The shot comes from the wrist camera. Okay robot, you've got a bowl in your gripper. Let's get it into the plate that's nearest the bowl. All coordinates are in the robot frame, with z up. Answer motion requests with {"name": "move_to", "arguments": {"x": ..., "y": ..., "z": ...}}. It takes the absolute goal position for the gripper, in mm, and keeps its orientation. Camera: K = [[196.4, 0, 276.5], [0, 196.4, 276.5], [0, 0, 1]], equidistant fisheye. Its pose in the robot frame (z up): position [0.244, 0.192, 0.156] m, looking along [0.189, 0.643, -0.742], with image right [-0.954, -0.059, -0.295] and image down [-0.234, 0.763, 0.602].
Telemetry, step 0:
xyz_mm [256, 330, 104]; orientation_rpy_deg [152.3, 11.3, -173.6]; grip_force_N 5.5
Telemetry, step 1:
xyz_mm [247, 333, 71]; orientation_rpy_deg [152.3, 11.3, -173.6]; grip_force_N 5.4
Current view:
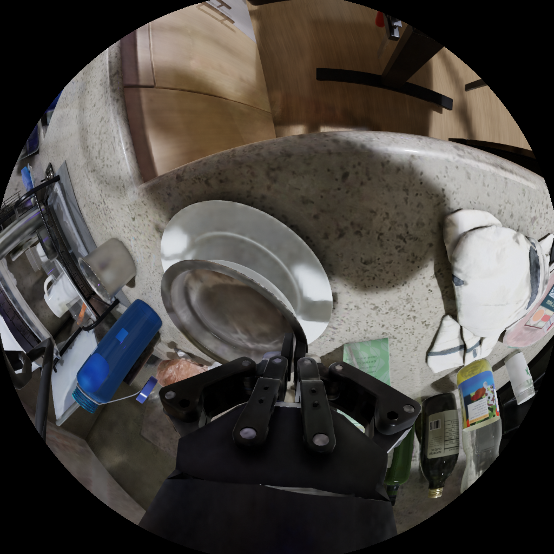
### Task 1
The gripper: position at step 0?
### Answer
[256, 330, 104]

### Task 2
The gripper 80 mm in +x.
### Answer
{"name": "move_to", "arguments": {"x": 327, "y": 333, "z": 71}}
